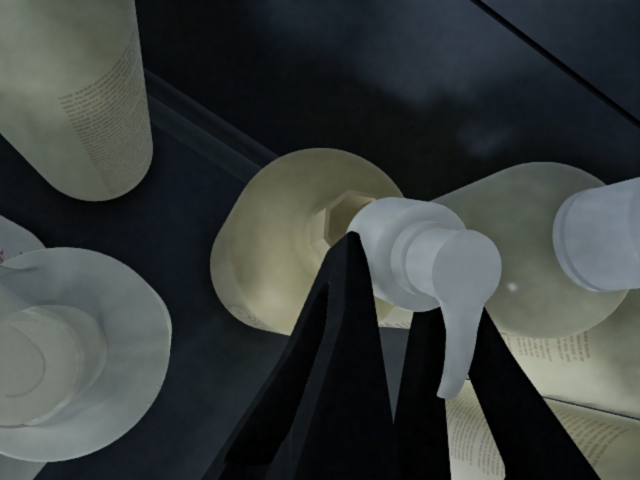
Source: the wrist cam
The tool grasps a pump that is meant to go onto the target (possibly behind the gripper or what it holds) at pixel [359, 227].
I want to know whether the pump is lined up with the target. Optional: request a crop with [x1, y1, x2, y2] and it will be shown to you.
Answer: [290, 70, 550, 330]
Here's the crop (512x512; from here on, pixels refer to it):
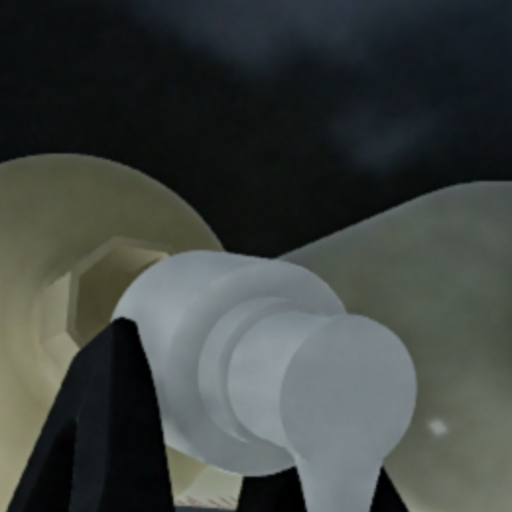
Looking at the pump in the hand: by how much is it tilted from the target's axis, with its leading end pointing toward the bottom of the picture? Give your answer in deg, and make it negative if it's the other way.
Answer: -14
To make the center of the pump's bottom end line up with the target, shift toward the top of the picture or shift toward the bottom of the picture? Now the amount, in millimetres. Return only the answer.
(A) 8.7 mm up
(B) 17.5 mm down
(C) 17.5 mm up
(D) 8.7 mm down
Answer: A
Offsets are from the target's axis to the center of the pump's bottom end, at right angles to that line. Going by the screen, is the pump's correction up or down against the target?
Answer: The correction is up on the screen.
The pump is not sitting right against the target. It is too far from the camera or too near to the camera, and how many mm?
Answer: Too far from the camera, by 4.3 mm.
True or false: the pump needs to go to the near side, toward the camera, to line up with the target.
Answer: True
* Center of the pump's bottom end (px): (198, 349)
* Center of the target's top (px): (137, 310)
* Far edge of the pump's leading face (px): (283, 318)
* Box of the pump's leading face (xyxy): [105, 251, 285, 445]
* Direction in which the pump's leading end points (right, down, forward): [-0.30, -0.12, 0.95]
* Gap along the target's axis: 6.6 mm
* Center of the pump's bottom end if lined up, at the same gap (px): (152, 303)
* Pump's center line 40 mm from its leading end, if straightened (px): (341, 306)
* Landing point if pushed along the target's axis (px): (181, 354)
